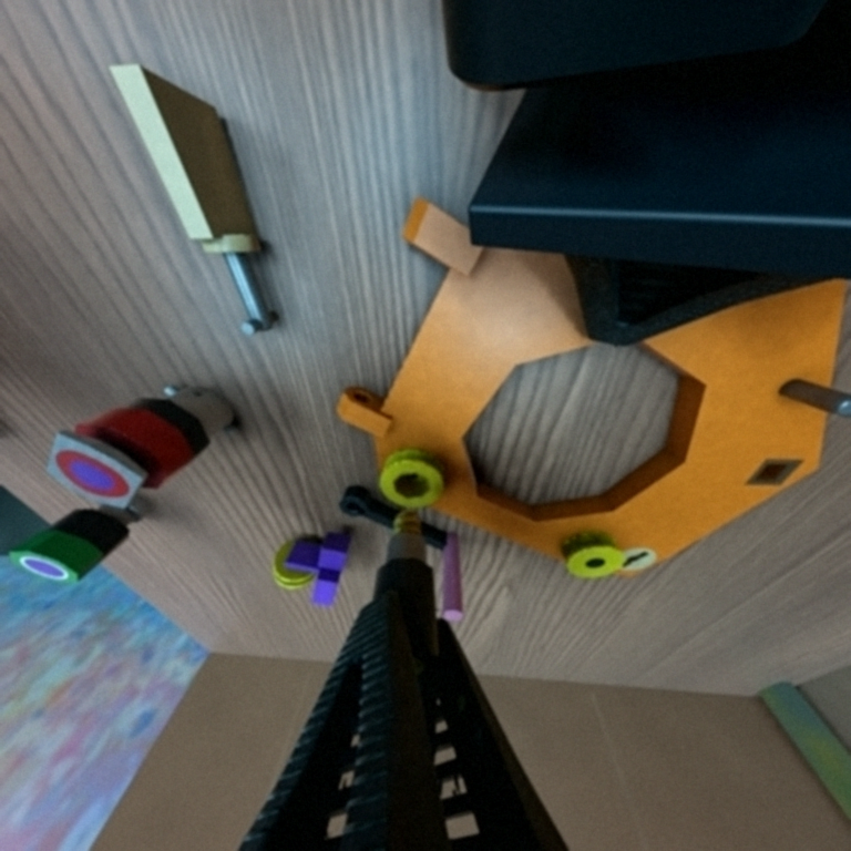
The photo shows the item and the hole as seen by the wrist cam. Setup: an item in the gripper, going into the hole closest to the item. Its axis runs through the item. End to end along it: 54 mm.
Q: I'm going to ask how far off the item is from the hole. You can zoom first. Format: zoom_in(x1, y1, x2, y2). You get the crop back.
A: zoom_in(340, 460, 520, 640)
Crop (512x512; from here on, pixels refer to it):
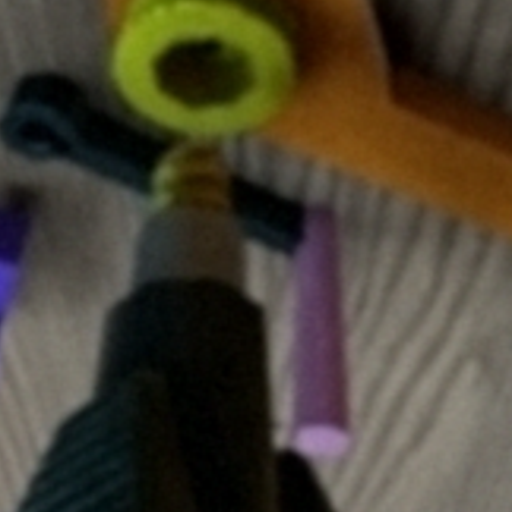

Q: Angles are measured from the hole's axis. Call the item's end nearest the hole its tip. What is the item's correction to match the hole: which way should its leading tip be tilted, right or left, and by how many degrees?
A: Right, 5 degrees

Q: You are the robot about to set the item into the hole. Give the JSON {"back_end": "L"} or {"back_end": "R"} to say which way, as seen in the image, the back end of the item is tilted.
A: {"back_end": "R"}

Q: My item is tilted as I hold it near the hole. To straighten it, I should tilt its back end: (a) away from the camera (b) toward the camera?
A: a

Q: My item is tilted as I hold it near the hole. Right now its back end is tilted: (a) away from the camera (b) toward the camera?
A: b

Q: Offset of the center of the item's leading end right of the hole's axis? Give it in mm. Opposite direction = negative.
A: 0.4

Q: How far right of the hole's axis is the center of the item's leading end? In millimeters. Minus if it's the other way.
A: 0.4
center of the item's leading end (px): [192, 160]
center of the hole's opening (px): [203, 75]
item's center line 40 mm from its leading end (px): [182, 432]
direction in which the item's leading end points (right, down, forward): [-0.03, -0.46, 0.89]
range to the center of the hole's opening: 13.8 cm
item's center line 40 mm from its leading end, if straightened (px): [151, 445]
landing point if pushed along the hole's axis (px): [205, 75]
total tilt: 7 deg
